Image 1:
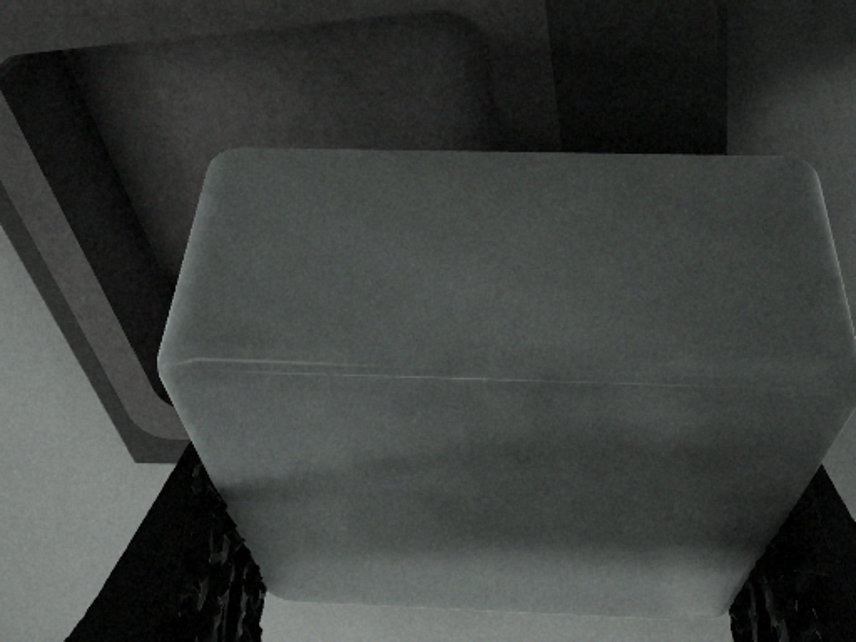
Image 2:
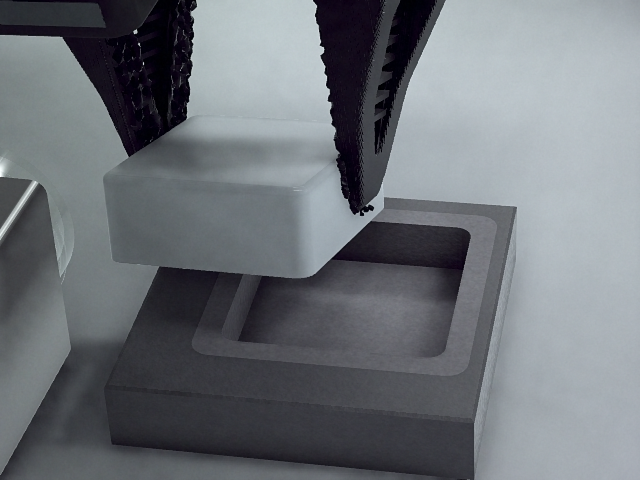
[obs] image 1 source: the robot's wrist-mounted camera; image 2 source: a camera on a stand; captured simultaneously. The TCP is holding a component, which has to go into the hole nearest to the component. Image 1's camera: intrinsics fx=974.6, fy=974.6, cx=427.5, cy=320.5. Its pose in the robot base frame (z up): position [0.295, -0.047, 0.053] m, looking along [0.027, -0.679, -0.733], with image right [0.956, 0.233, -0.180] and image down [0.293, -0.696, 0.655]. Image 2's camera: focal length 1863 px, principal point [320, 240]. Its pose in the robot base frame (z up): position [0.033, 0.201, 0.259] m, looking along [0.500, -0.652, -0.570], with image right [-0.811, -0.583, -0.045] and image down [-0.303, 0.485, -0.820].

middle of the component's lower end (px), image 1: [501, 329]
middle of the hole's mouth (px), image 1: [288, 250]
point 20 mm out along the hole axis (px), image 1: [238, 354]
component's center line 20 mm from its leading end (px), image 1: [497, 482]
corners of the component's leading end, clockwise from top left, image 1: [198, 145], [831, 154], [706, 455], [292, 440]
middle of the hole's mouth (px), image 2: [350, 282]
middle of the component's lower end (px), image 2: [251, 232]
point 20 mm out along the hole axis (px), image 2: [347, 221]
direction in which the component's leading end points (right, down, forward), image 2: [0.06, 0.94, 0.34]
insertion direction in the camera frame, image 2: [0.04, 0.82, 0.57]
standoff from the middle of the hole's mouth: 10 mm
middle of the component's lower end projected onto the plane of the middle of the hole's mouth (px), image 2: [253, 261]
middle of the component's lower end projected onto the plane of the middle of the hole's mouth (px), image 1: [510, 277]

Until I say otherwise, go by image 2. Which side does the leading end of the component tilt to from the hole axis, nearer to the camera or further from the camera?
nearer

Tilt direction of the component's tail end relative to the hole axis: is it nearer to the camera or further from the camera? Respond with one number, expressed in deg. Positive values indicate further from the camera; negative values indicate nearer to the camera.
+15

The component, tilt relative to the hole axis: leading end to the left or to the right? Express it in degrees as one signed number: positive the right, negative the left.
+1

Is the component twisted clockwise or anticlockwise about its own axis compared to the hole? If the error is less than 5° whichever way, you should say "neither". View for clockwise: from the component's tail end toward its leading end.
clockwise

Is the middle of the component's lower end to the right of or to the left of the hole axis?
left

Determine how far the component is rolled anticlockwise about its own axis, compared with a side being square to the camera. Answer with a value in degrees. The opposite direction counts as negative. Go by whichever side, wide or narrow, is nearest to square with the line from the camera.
-26

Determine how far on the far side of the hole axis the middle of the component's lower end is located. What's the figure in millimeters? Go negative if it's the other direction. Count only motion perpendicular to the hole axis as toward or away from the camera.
+12

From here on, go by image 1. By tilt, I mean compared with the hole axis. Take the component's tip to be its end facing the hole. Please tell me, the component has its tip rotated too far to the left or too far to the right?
Too far to the left.

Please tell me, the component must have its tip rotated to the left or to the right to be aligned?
To the right.

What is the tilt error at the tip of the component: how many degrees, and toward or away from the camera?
11° toward the camera

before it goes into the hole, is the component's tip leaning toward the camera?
yes

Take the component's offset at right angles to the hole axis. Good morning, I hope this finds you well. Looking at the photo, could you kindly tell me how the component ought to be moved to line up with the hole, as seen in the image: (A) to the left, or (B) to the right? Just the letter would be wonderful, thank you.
A
